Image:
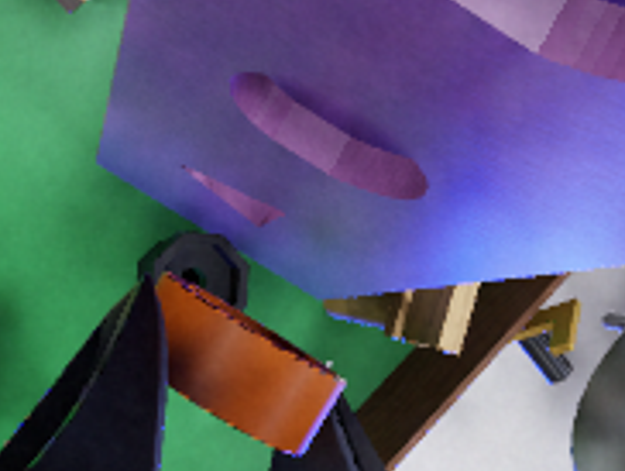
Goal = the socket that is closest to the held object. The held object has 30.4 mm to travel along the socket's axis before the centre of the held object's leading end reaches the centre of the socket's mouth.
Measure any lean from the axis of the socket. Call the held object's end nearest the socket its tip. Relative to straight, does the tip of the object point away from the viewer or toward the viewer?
toward

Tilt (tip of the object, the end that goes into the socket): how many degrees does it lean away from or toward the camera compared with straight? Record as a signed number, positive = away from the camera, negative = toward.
-9°

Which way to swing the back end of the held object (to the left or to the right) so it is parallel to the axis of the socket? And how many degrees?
Right, 1°

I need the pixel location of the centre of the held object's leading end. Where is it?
(255, 325)

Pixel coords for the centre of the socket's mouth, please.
(325, 138)

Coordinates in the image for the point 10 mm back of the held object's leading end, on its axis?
(221, 380)

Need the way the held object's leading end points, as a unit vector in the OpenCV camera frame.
[0.52, -0.85, -0.01]

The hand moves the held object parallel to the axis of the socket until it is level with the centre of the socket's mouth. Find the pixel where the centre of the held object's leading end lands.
(349, 161)

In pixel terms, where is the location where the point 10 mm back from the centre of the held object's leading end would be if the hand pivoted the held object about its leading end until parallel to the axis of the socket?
(222, 381)

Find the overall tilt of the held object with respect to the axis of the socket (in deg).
9°
